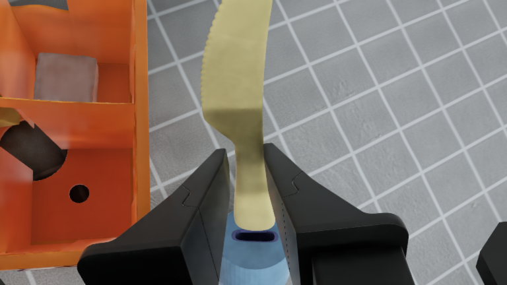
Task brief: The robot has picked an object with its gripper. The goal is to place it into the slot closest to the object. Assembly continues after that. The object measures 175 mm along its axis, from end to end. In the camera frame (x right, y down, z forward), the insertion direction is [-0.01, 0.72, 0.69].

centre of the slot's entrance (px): (254, 235)
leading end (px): (255, 228)
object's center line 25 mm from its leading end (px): (253, 210)
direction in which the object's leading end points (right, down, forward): [0.04, 0.53, 0.85]
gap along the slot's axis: 13.8 mm
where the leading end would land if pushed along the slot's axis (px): (255, 242)
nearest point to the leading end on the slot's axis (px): (255, 221)
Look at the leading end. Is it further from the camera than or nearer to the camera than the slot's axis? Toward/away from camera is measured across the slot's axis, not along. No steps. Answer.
nearer
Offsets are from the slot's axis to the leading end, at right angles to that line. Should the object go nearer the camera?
No
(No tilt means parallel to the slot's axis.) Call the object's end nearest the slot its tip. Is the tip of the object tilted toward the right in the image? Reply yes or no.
yes
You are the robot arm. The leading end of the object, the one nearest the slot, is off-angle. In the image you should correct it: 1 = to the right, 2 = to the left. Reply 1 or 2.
2
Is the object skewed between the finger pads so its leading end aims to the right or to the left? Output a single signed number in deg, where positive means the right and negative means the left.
-3
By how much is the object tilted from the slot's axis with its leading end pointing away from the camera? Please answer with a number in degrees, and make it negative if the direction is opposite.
15
